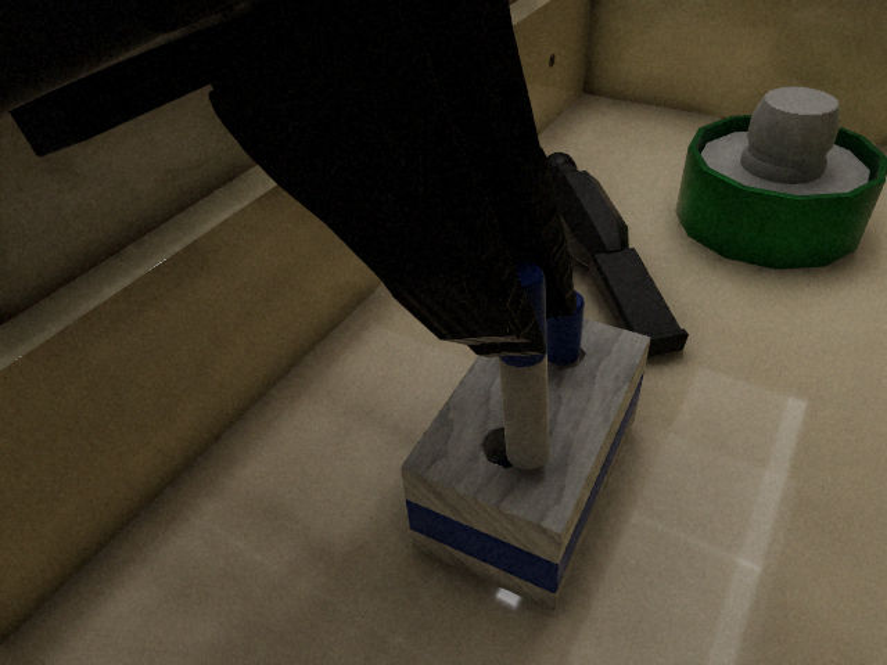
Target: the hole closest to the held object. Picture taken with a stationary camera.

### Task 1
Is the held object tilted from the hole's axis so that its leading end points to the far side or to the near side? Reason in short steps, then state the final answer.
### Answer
Leading end at (527, 454)
30 mm back along its center line: (521, 338)
If it were straight, that would be at (532, 347)
The difference has a component of 8.7 px to the far side
At about 3.78 px/mm, that's 8.7 / 3.78 = 2.3 mm
Its back end leans asin(2.3 / 30) = 4° that way, so its leading end points to the near side
So: near side
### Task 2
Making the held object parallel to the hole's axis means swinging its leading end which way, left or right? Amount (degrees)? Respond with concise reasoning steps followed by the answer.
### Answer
Leading end at (527, 454)
30 mm back along its center line: (521, 338)
If it were straight, that would be at (532, 347)
The difference has a component of 11.3 px left
At about 5.66 px/mm, that's 11.3 / 5.66 = 2.0 mm
Its back end leans asin(2.0 / 30) = 4° that way, so its leading end points right
So: left, 4°
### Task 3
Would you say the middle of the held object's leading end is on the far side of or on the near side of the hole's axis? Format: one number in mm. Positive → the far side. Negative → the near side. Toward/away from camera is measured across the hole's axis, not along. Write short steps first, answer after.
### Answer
Leading end at (527, 454), hole at (507, 445)
Gap along the axis ≈ 2.9 mm
Pushed straight in, it lands at (527, 462)
Its miss has a component of 15.8 px to the near side
Scale that way ≈ 3.76 px/mm
Offset = 15.8 / 3.76 = 4.2 mm
So: -4.2
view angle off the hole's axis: 39°
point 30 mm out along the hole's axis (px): (508, 342)
